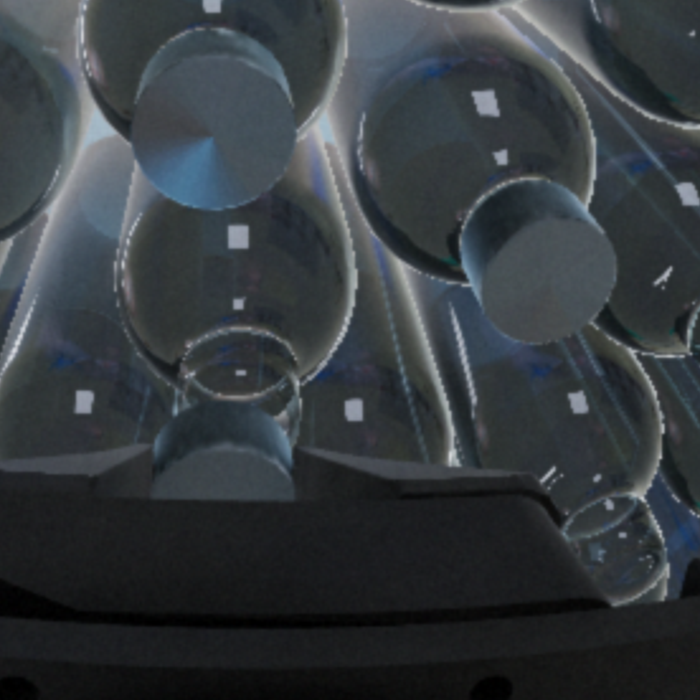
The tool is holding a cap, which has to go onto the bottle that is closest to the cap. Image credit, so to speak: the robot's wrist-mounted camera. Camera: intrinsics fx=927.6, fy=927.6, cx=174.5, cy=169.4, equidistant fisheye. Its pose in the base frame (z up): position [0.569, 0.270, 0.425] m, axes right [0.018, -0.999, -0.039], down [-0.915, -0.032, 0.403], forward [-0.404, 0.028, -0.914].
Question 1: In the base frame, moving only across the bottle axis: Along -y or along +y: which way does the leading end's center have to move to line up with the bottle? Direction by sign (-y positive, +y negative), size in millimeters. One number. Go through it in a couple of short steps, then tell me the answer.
Move right ≈ 3.9 mm, along [0.06, -1.00, 0.00]
Move to the far side ≈ -4.0 mm, along [-1.00, -0.06, 0.00]
y: 3.9 × -1.0 + -4.0 × -0.06 = -3.7 mm
Answer: 3.7
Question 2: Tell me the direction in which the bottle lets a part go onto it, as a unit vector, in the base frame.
[0.00, 0.00, -1.00]
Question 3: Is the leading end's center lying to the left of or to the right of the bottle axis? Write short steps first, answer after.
Leading end at [221, 458], bottle at [240, 427]
Gap along the axis ≈ 4.9 mm
Pushed straight on, it lands at [221, 442]
Its miss has a component of 19.3 px left
Scale that way ≈ 4.89 px/mm
Offset = 19.3 / 4.89 = 3.9 mm
Answer: left
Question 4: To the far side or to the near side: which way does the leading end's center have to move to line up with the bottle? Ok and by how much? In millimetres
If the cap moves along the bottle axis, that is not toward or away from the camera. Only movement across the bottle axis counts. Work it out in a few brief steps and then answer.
Leading end at [221, 458], bottle at [240, 427]
Gap along the axis ≈ 4.9 mm
Pushed straight on, it lands at [221, 442]
Its miss has a component of 14.7 px to the far side
Scale that way ≈ 3.69 px/mm
Offset = 14.7 / 3.69 = 4.0 mm
Answer: 4.0 mm to the near side
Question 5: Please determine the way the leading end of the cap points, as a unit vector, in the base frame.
[-0.12, 0.01, -0.99]
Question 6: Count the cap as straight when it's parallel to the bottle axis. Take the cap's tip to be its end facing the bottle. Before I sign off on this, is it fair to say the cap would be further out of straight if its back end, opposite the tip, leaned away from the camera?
No
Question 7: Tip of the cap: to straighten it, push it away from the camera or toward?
Toward
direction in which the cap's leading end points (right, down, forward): [0.03, -0.29, 0.96]
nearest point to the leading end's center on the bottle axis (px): [241, 443]
